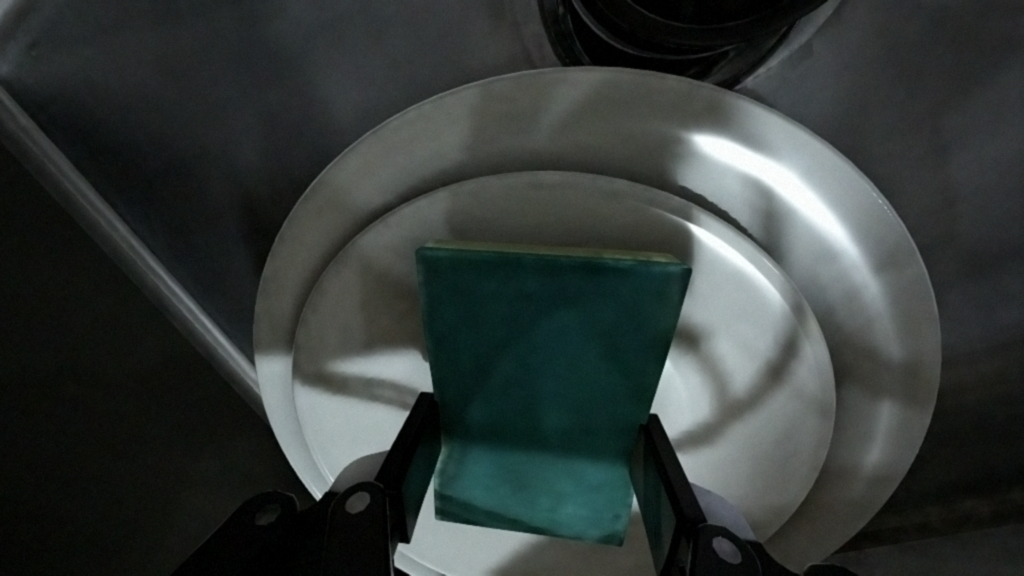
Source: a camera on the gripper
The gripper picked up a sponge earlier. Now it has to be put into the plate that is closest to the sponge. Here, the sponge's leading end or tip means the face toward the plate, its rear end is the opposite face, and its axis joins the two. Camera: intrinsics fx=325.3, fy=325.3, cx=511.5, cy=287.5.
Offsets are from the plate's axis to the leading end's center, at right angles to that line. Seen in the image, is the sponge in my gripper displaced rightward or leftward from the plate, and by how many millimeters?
Leftward, 2 mm

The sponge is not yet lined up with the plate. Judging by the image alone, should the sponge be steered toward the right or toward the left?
Toward the right

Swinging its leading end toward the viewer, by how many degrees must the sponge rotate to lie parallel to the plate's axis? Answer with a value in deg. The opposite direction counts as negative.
-0.7

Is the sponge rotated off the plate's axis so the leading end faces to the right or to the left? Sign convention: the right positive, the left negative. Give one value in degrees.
-1.4

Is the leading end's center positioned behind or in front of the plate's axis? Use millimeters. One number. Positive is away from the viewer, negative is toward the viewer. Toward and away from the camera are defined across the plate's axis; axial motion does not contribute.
-29
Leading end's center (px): (536, 395)
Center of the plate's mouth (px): (536, 447)
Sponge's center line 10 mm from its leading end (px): (535, 415)
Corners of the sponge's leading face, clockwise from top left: (427, 238), (675, 253), (615, 511), (443, 491)
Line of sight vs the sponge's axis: 40.0 degrees
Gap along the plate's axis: 4 mm
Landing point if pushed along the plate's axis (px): (536, 389)
